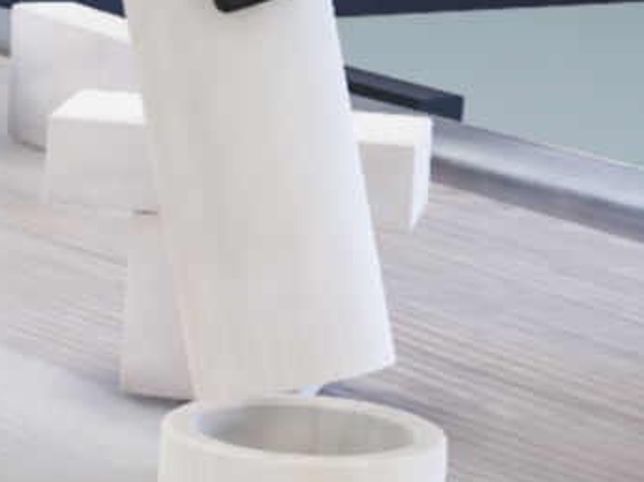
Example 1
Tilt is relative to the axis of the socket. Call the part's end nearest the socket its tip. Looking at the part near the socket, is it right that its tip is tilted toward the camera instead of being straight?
Yes

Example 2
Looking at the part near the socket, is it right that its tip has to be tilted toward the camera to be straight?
No

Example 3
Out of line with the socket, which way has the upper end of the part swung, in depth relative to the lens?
Away from the lens

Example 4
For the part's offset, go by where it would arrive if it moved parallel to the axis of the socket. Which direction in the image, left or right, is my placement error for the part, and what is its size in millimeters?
Left, 1.8 mm

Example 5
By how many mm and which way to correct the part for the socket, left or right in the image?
1.8 mm right

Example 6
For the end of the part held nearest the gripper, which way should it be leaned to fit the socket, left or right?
right

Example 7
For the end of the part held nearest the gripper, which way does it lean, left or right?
left
